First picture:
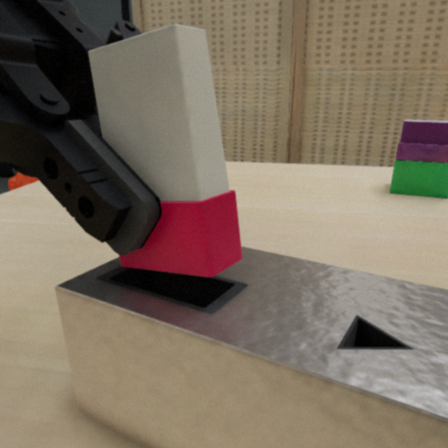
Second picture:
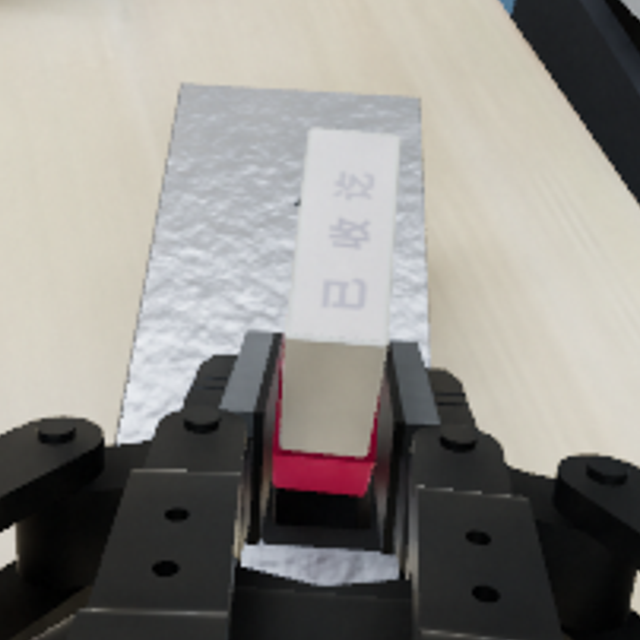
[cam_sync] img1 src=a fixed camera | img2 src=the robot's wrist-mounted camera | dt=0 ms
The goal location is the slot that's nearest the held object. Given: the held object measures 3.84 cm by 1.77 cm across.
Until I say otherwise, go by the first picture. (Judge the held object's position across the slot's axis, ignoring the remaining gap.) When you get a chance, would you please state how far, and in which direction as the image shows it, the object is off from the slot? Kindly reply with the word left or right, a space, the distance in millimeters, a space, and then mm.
right 3 mm
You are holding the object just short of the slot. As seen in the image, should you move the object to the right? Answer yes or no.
No
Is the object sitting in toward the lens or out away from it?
in
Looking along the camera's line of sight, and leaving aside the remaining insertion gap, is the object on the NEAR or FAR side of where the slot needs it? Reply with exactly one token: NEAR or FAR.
NEAR
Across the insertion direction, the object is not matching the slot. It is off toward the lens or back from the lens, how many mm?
Toward the lens, 2 mm.
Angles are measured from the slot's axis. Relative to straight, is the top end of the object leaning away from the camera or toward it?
It leans 6 degrees away from the camera.
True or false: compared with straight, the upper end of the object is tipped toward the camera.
False
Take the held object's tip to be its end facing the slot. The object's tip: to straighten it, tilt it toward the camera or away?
Away, by 6°.
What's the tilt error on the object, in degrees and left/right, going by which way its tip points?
6° right
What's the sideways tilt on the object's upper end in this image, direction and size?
Left, 6°
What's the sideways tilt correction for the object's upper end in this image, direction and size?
Right, 6°
